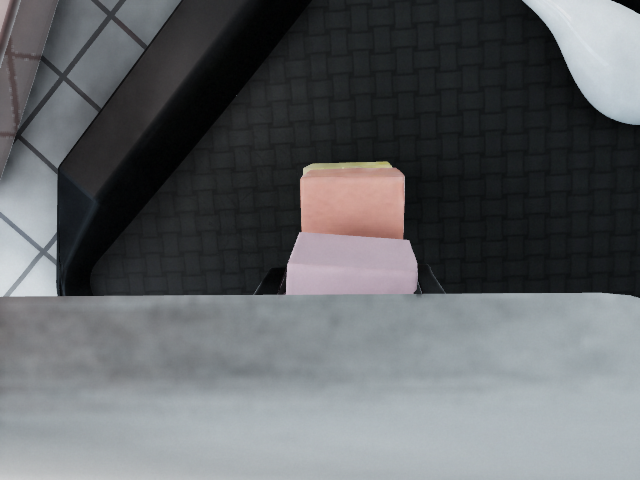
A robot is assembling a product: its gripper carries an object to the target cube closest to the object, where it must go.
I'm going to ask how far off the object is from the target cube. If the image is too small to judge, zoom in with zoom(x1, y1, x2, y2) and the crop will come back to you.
zoom(210, 180, 510, 480)
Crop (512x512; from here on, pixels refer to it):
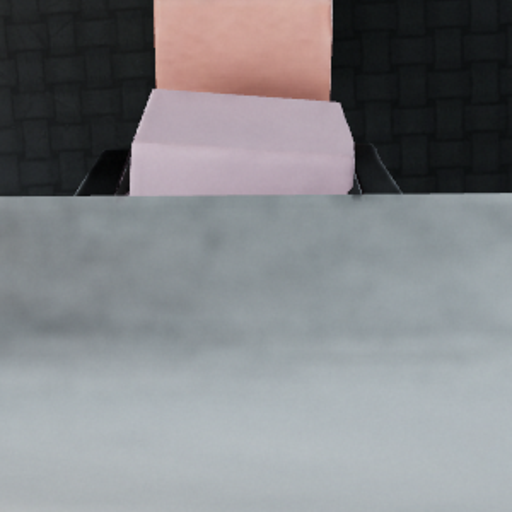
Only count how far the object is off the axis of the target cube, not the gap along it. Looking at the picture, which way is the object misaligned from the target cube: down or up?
Down
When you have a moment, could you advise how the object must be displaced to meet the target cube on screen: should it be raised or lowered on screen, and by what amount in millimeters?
Raised, 16.4 mm
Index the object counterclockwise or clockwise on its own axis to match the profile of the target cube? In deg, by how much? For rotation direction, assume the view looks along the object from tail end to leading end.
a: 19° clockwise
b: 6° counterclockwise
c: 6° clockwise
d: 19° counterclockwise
b
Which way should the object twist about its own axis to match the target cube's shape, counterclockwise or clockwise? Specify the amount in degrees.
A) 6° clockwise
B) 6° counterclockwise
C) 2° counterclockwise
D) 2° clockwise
B
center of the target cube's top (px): (243, 81)
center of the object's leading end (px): (238, 183)
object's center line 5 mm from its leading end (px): (238, 192)
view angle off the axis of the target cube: 10°
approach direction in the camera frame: [0.07, -0.19, 0.98]
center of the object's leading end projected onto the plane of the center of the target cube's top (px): (240, 163)
